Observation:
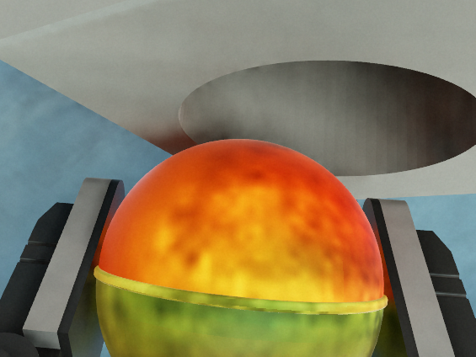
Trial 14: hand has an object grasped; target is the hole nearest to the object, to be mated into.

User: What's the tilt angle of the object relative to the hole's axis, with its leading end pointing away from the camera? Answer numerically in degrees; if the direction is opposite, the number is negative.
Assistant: -13
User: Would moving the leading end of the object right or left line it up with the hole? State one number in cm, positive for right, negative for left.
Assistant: 1.3
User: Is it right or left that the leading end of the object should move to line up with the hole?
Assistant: Right
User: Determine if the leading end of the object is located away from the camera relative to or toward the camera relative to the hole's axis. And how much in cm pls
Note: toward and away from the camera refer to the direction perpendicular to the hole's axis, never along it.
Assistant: Away, 0.1 cm
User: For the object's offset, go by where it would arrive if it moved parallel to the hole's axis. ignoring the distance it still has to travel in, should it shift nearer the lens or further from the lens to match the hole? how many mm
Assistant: nearer the lens, 1 mm
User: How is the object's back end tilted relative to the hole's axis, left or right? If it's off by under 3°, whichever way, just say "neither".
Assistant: neither
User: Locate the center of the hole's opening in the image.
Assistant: (324, 131)
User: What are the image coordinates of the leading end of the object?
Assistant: (250, 140)
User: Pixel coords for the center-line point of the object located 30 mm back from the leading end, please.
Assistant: (235, 312)
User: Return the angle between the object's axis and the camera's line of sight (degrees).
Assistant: 83°
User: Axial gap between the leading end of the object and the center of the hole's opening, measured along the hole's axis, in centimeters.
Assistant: 0.2 cm
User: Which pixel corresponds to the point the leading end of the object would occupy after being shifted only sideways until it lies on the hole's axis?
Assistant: (324, 142)
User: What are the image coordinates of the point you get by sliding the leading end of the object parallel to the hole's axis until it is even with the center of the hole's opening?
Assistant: (251, 130)
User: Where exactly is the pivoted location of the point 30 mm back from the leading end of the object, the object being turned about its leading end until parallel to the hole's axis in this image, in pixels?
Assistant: (236, 315)
